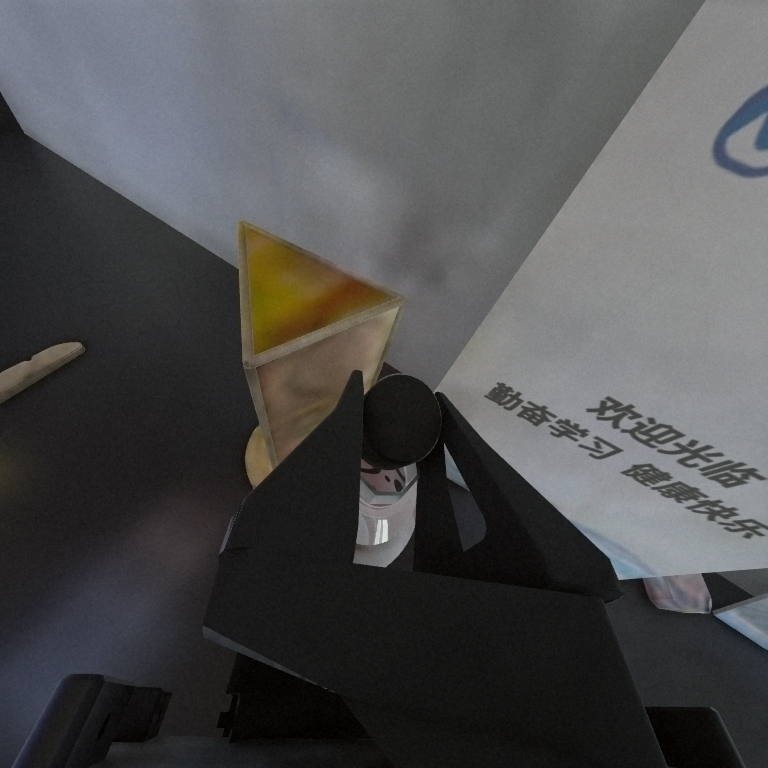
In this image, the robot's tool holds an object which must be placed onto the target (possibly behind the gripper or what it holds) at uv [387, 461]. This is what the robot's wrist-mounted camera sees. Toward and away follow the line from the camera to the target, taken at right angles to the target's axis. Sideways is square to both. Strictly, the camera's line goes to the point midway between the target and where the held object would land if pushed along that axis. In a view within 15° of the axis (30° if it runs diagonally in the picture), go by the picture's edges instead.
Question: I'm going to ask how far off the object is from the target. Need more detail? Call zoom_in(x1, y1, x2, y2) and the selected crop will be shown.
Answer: zoom_in(270, 330, 480, 540)
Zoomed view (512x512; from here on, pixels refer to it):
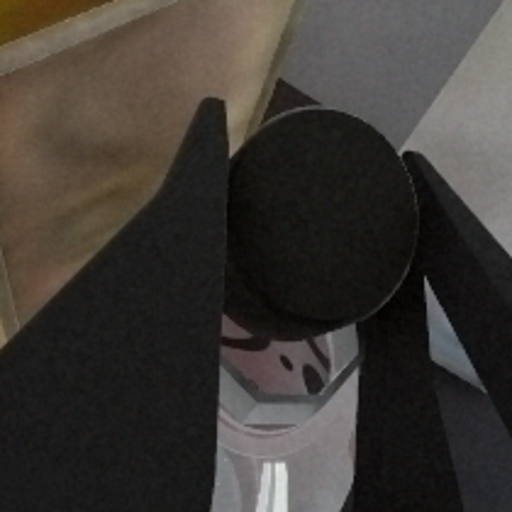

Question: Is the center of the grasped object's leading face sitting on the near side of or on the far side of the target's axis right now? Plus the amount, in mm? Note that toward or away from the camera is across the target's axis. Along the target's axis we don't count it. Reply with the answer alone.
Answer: 9.1 mm to the far side

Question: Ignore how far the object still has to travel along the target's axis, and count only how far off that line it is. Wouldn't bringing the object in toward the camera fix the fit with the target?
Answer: Yes

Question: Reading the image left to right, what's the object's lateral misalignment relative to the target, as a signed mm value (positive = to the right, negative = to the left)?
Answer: -6.7 mm

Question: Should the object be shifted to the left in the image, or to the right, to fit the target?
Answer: It should be shifted to the right.

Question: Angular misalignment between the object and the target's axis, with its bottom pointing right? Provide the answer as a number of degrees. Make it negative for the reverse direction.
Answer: -11

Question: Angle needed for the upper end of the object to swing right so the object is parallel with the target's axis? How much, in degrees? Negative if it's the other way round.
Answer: -11

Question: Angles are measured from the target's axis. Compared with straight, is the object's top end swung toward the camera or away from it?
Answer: The top end is swung toward the camera.

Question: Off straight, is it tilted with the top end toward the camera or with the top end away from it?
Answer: Top toward

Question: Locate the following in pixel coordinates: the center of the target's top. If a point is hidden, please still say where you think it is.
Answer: [287, 321]

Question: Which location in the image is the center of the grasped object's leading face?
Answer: [290, 235]

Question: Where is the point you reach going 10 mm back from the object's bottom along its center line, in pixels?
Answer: [311, 221]

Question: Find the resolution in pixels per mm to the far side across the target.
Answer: 5.9

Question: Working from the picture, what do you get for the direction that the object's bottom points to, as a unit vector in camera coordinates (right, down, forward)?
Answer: [-0.30, 0.31, 0.90]

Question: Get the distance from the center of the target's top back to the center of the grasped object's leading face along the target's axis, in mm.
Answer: 7.9

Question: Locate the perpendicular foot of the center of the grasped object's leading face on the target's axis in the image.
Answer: [299, 303]

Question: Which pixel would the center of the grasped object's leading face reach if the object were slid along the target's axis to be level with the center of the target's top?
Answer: [278, 255]
